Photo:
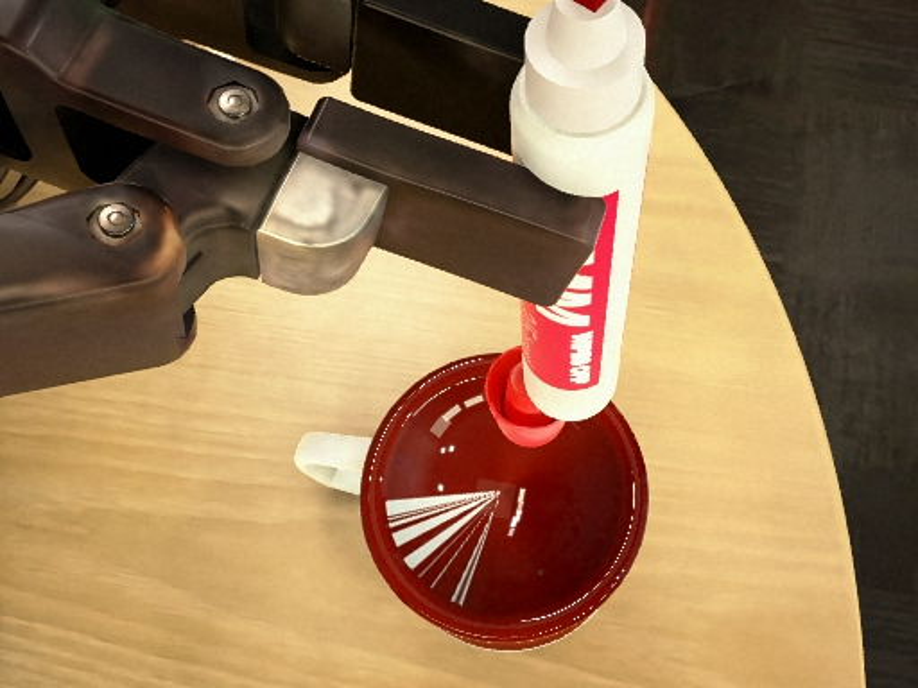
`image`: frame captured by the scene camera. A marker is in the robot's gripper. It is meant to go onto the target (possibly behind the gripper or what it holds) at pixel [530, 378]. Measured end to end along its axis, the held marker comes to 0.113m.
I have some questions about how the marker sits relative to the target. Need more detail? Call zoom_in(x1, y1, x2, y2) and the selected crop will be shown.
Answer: zoom_in(460, 250, 690, 480)
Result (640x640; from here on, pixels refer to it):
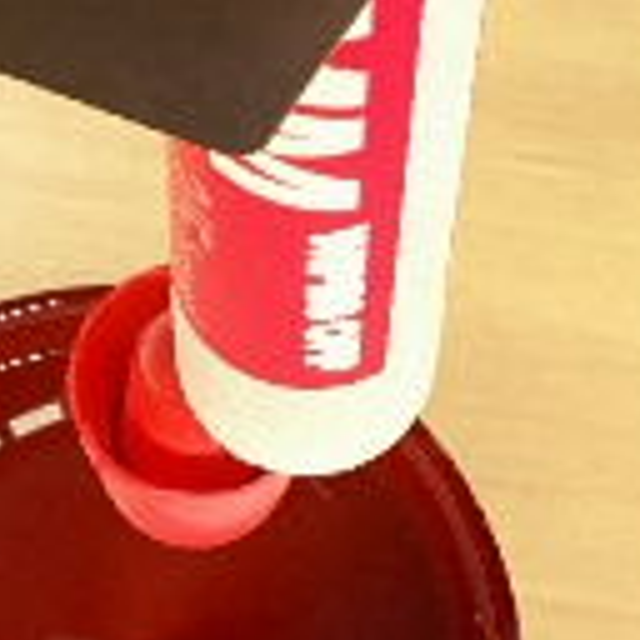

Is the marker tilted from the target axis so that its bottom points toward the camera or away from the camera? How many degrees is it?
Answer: 3.7° toward

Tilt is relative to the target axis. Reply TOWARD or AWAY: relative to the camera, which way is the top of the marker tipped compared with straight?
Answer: AWAY

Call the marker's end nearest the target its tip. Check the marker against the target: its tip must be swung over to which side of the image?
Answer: Left

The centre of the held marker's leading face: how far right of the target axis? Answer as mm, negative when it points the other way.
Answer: 7.7

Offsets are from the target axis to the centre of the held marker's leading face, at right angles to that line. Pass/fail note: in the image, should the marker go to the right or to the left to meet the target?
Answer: To the left

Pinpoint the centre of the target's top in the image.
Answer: (195, 356)

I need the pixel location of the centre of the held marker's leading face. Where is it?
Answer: (304, 358)

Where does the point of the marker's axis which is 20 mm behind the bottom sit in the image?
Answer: (309, 246)

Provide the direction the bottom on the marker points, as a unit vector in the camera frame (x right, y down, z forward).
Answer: [0.09, 0.39, 0.92]

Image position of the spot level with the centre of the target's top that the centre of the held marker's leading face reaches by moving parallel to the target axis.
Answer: (303, 362)

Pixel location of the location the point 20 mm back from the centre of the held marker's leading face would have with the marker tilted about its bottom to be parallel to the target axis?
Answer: (319, 265)
